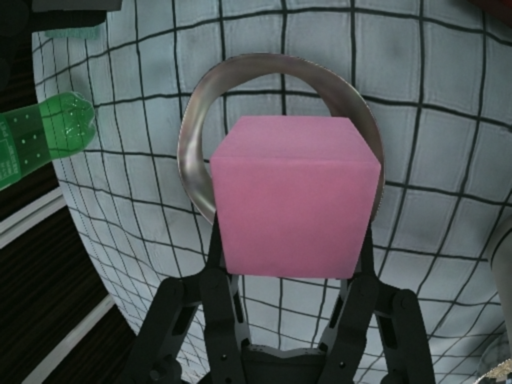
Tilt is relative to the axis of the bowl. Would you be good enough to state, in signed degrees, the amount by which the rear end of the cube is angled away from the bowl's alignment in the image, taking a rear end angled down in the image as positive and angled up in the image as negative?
+3°
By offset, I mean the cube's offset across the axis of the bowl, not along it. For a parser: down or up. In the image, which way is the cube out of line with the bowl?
up
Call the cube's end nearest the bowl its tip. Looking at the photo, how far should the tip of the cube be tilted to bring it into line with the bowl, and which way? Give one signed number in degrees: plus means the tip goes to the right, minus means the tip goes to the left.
13°
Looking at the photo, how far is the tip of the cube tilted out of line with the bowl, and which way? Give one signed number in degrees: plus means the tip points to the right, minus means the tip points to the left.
-13°
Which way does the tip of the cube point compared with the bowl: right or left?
Left
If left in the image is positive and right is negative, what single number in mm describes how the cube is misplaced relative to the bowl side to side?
-20.2 mm
